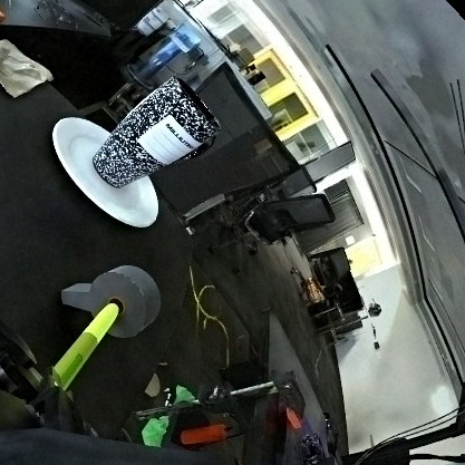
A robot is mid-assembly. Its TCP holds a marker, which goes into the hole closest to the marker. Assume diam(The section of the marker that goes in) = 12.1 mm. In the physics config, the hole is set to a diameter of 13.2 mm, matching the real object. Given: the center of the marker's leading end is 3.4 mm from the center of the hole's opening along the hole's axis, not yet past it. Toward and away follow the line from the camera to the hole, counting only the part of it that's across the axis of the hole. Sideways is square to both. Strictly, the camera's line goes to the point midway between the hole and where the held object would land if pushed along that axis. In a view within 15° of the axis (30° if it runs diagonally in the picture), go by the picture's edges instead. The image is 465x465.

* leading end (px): (113, 308)
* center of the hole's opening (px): (116, 306)
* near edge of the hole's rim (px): (121, 302)
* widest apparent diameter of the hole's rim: 17 px
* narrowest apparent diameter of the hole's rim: 13 px
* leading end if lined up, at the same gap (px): (113, 307)
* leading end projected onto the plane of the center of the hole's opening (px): (115, 306)

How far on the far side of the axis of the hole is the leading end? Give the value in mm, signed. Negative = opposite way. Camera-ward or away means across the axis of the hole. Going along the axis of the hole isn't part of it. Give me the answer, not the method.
1

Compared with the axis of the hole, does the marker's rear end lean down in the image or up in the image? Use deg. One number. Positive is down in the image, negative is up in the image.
10

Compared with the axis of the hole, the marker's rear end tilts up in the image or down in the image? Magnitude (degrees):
down, 10°

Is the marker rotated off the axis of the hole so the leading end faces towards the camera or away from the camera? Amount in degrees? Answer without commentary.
away, 10°

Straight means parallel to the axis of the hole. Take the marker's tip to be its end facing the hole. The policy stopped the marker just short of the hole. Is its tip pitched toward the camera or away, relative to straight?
Its tip is pitched away from the camera.
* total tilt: 14°
